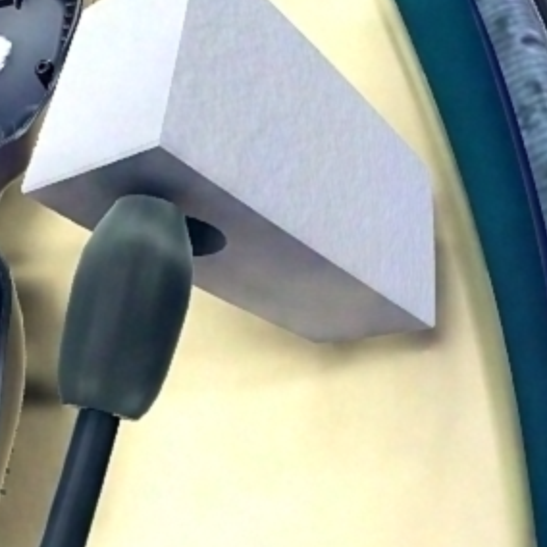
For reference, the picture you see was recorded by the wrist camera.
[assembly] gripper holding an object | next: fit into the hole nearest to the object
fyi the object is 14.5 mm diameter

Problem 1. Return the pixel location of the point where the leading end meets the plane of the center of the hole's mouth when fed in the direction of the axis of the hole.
(152, 199)
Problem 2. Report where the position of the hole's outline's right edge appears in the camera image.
(226, 245)
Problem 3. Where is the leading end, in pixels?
(150, 211)
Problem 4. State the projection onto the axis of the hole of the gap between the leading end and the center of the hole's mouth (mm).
1.7 mm
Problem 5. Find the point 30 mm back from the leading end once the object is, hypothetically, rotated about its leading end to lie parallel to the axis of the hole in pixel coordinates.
(97, 437)
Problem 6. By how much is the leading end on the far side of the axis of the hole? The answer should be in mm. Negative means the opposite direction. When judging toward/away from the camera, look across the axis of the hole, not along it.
-10.9
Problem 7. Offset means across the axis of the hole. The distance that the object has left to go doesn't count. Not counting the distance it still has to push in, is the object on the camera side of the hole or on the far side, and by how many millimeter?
On the camera side, 10.9 mm.
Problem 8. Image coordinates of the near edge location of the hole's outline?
(179, 214)
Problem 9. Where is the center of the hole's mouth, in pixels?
(174, 235)
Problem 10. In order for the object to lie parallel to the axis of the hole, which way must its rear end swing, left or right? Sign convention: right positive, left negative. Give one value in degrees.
0
